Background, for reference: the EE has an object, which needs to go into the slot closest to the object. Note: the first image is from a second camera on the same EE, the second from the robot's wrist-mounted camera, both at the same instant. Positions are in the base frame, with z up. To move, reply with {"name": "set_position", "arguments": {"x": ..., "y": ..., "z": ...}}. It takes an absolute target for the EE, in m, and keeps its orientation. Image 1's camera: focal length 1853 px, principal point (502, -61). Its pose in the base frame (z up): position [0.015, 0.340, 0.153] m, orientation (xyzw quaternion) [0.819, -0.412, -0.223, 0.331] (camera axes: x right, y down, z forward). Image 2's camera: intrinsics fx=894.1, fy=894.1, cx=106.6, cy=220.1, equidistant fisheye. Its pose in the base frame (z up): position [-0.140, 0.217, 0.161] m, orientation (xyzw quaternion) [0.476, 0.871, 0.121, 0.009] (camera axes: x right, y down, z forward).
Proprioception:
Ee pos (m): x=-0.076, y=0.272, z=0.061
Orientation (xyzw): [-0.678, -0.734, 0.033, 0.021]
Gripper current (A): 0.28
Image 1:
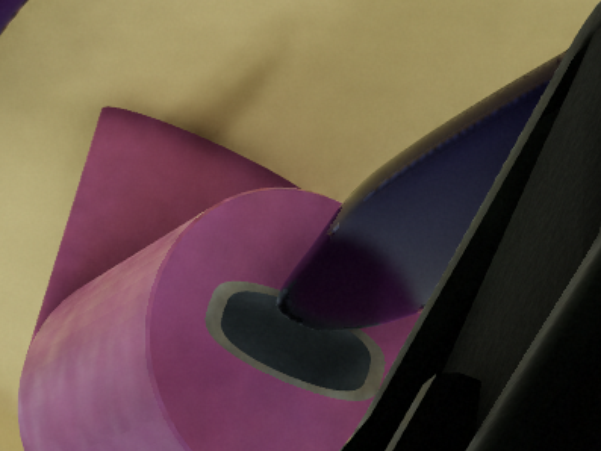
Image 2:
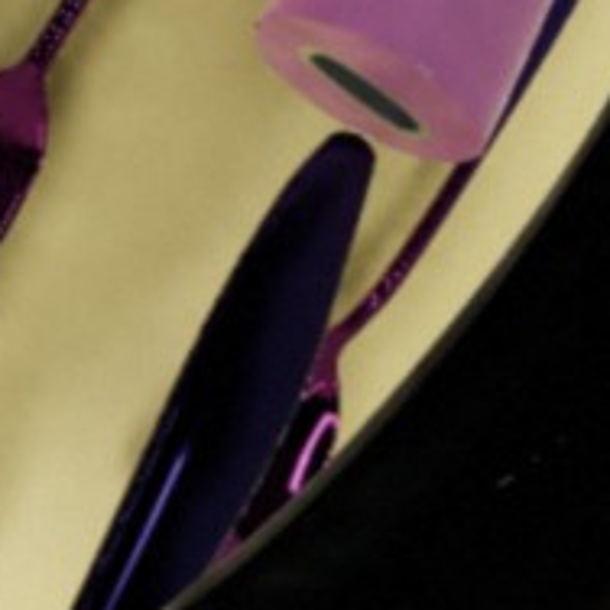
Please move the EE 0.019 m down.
{"name": "set_position", "arguments": {"x": -0.076, "y": 0.272, "z": 0.042}}
